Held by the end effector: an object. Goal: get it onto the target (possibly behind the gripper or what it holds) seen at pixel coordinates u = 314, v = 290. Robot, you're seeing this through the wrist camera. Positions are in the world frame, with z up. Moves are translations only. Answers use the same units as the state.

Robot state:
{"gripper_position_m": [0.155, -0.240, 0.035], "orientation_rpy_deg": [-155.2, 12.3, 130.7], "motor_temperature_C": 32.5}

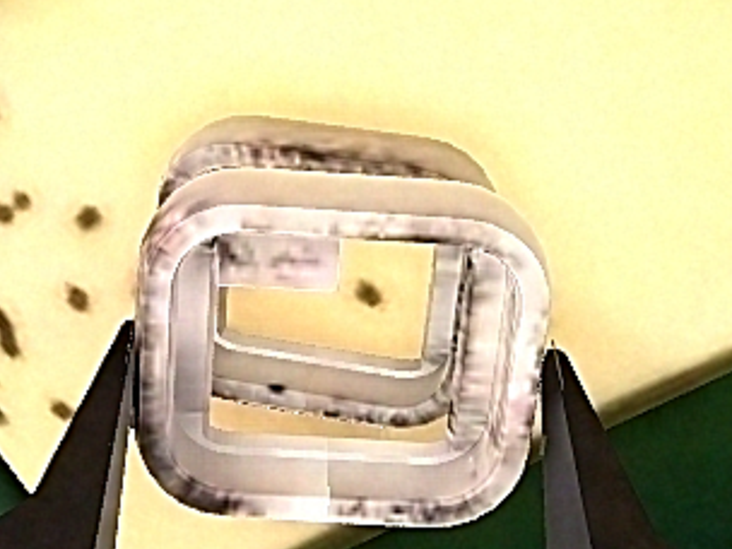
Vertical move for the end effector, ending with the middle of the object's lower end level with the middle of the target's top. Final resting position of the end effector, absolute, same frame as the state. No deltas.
[0.155, -0.240, 0.017]
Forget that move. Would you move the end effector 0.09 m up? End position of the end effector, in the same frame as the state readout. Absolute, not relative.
[0.155, -0.240, 0.125]
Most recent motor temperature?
32.5 C
